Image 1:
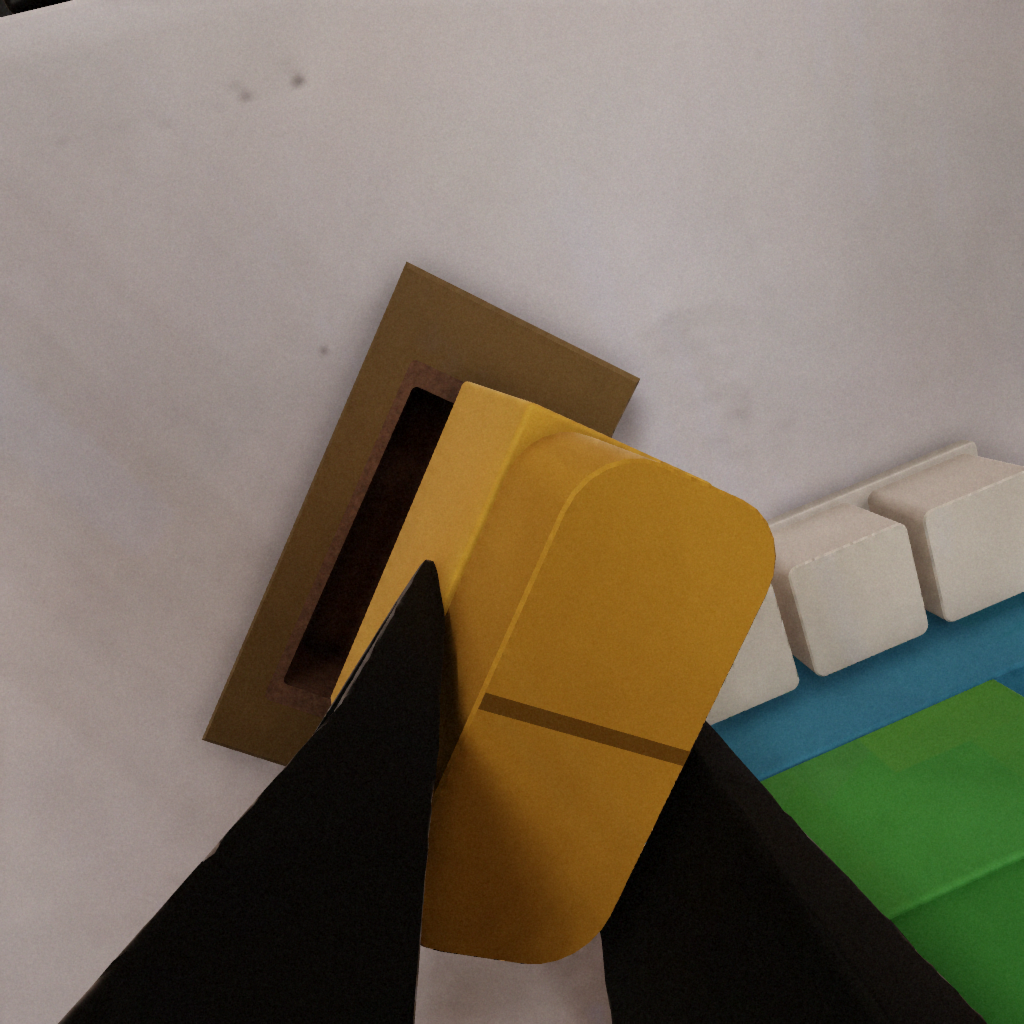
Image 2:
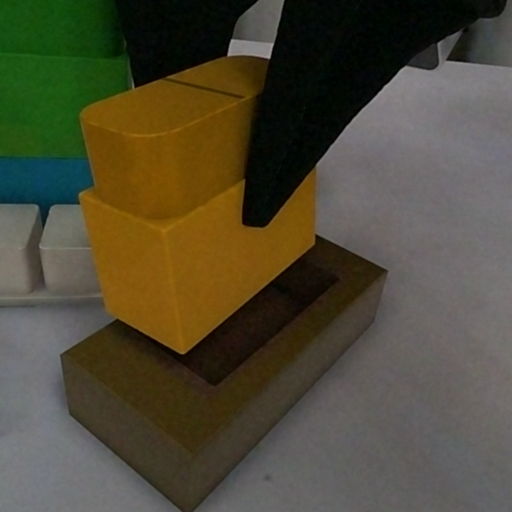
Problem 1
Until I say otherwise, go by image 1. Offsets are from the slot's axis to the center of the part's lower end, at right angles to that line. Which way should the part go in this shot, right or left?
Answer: It should go left.
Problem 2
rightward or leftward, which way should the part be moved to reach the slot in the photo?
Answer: leftward
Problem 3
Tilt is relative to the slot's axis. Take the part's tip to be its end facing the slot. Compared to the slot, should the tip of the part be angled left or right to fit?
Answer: Right.
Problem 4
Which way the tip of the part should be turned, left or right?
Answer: It should be turned to the right.
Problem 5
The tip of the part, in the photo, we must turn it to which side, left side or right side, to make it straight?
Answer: right
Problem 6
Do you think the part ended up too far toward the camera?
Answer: Yes
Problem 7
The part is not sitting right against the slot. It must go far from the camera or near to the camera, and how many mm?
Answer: Far from the camera, by 1.5 mm.
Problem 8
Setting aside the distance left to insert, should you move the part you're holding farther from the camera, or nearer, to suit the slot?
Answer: Farther
